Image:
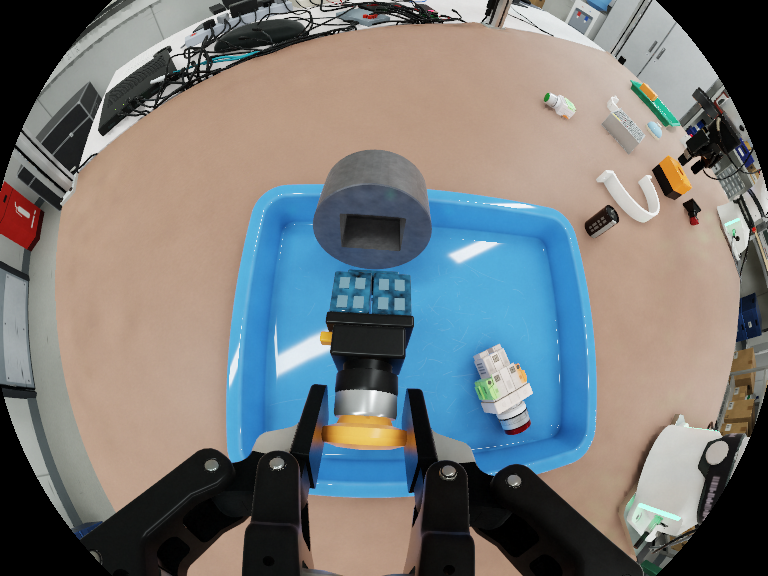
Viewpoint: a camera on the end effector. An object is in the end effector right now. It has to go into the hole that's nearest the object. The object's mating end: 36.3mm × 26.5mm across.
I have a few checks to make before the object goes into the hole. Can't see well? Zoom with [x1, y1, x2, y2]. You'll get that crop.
[150, 110, 600, 560]
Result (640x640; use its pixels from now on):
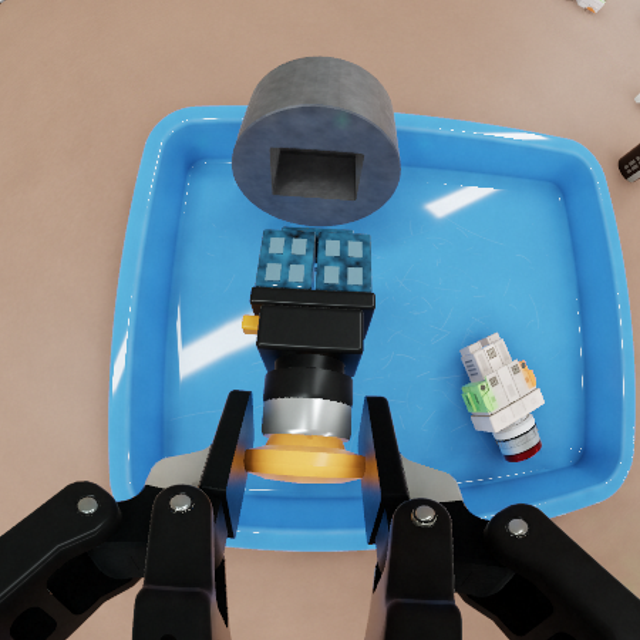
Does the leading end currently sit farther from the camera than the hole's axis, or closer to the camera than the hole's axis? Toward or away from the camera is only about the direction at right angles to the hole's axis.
Closer
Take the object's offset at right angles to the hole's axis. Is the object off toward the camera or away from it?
toward
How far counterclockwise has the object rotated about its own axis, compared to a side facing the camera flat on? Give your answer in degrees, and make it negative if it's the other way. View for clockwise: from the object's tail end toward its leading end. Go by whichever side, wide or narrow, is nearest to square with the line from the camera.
1.7
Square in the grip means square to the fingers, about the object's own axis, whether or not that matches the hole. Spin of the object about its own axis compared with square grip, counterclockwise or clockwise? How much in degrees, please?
Counterclockwise, 1.8°
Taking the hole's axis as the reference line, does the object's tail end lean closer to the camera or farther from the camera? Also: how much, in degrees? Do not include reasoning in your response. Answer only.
Farther, 0.7°
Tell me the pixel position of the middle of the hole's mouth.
[315, 175]
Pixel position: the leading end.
[317, 241]
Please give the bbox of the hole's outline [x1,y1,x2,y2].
[269, 146, 364, 201]
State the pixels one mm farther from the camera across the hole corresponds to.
1.6
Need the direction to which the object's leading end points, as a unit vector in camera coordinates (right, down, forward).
[0.03, -0.84, 0.55]
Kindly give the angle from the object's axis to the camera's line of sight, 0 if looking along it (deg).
55.1°
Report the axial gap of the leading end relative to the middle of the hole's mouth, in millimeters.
43.7 mm
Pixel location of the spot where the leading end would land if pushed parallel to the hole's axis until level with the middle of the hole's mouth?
[323, 157]
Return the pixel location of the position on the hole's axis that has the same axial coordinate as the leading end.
[308, 257]
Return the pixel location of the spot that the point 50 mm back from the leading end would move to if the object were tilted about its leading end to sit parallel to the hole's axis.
[308, 381]
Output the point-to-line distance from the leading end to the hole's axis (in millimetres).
11.4 mm
